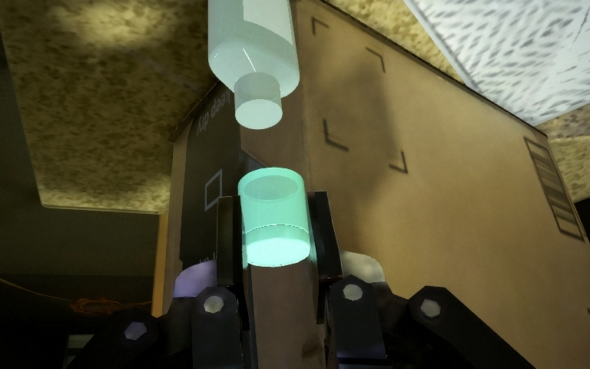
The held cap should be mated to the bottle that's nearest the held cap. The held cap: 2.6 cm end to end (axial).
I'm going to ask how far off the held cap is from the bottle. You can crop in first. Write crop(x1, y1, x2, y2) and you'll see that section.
crop(160, 70, 420, 330)
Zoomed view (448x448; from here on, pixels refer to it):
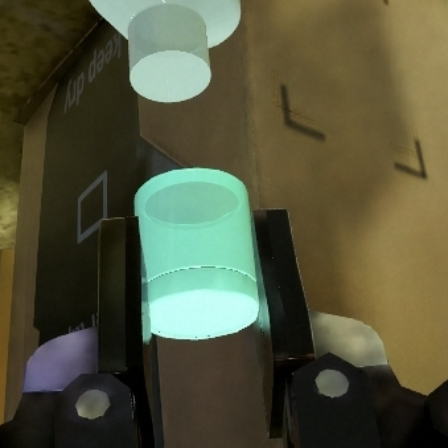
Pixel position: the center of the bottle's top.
(170, 77)
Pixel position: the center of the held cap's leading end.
(191, 197)
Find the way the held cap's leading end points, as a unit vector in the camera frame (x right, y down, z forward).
[-0.09, -0.85, 0.51]
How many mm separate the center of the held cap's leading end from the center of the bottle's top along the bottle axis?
30.4 mm
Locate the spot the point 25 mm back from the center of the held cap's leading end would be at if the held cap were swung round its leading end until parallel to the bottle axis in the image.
(200, 314)
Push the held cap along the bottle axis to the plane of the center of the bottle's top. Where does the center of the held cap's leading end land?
(181, 77)
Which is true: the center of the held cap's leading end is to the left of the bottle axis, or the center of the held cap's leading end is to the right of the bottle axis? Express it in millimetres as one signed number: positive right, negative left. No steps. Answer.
2.3
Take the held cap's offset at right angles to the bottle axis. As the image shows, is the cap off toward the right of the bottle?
Yes
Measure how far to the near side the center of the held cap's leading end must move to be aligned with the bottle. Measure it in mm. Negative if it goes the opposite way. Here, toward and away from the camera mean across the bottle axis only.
0.4
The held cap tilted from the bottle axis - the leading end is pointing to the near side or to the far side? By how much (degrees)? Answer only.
0°
